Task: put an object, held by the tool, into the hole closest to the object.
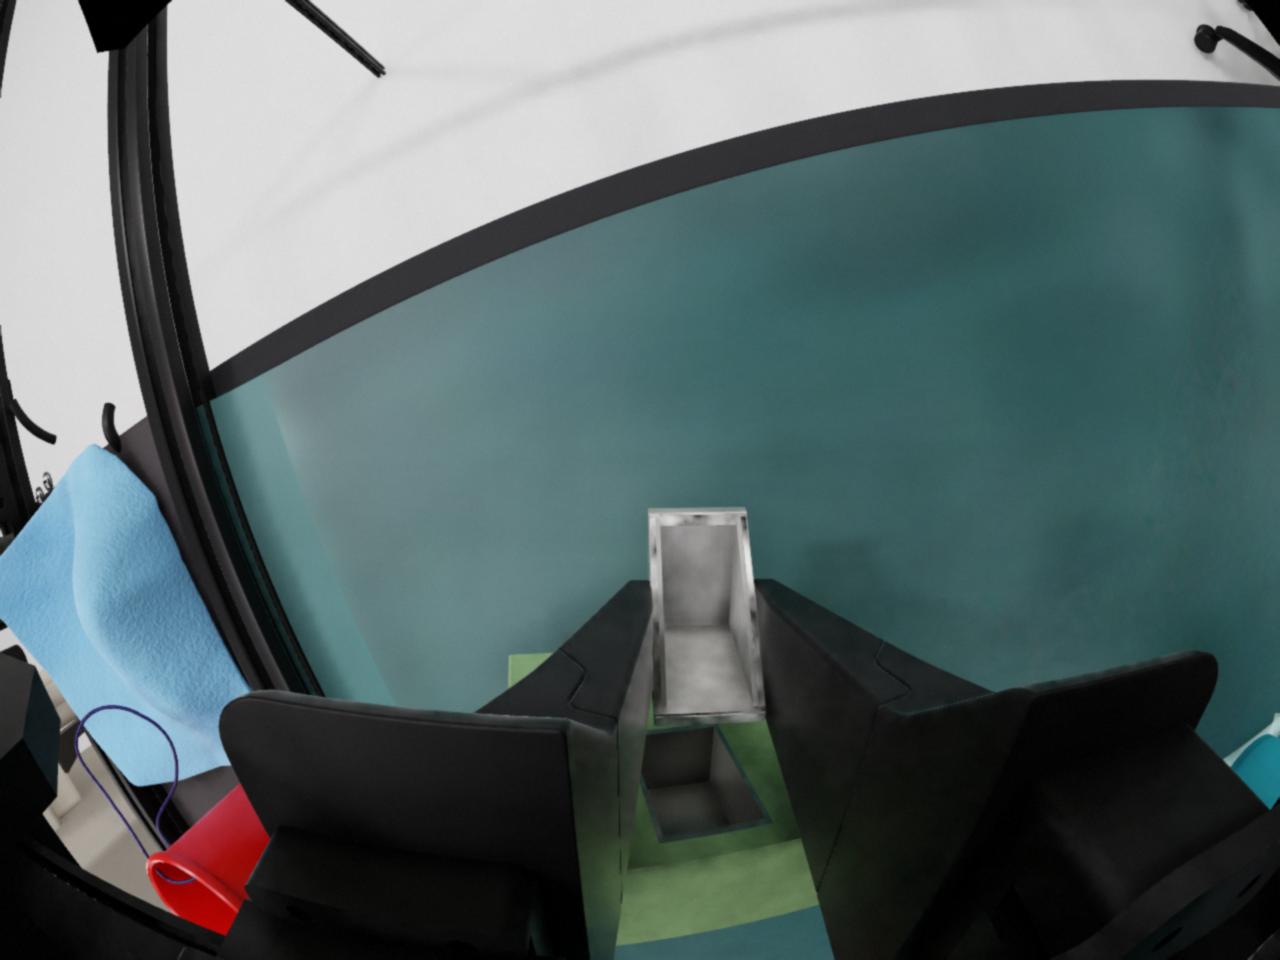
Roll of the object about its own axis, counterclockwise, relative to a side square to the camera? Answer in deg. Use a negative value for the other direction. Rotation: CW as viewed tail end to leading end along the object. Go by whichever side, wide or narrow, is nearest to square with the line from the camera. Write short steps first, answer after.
Across its leading end, its midline runs from (650, 674) to (748, 670)
Square to the camera, that would run from (650, 670) to (749, 674)
So it's rolled about 8° counterclockwise
Answer: +8
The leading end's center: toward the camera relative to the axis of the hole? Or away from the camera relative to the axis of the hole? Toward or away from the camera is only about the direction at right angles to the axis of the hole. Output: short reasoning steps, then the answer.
Leading end at (700, 672), hole at (691, 775)
Gap along the axis ≈ 23.2 mm
Pushed straight in, it lands at (694, 768)
Its miss has a component of 6.6 px away from the camera
Scale that way ≈ 3.0 px/mm
Offset = 6.6 / 3.0 = 2.2 mm
Answer: Away
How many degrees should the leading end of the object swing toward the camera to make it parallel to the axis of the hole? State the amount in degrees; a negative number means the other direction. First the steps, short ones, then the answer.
If it were straight, the object would be seen about 61° from end-on
It's seen about 55° from end-on
Its tail end leans 61 - 55 = 6° toward the camera, so its leading end points away from the camera
Answer: +6
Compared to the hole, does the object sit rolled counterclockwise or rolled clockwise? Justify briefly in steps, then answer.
Across its leading end, its midline runs from (650, 674) to (748, 670)
Matched to the hole, that would run from (651, 679) to (746, 666)
So it's rolled about 10° clockwise
Answer: Clockwise
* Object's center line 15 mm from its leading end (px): (703, 603)
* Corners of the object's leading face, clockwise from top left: (647, 630), (735, 628), (765, 723), (654, 728)
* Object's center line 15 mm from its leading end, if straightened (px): (704, 599)
